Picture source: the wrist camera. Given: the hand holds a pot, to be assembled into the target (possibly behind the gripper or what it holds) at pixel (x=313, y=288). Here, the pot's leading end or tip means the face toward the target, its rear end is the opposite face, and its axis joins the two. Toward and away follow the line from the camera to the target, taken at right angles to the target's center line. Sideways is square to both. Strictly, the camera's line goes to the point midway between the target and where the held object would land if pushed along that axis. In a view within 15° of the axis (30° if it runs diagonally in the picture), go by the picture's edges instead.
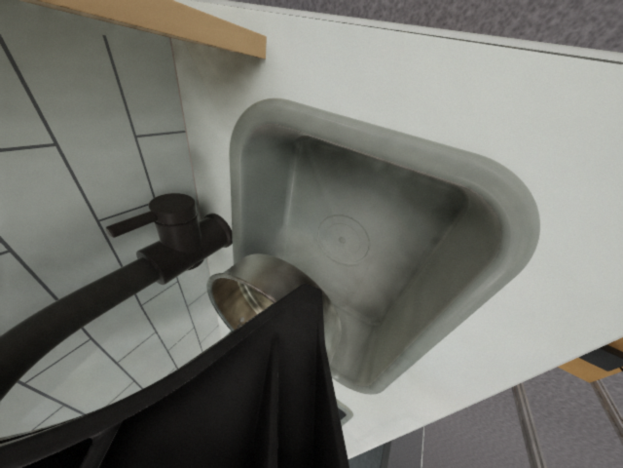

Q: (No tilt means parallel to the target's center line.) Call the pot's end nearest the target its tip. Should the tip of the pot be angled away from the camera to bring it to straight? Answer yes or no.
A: yes

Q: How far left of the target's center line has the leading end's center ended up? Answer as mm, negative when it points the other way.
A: 10.6
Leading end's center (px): [287, 300]
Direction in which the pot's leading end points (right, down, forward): [0.50, -0.51, 0.70]
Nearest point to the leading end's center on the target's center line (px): [299, 309]
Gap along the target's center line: 23.6 mm
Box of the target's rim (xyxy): [233, 107, 553, 395]
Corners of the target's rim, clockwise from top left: [233, 107], [553, 212], [361, 395], [241, 311]
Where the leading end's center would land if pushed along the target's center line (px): [303, 280]
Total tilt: 4°
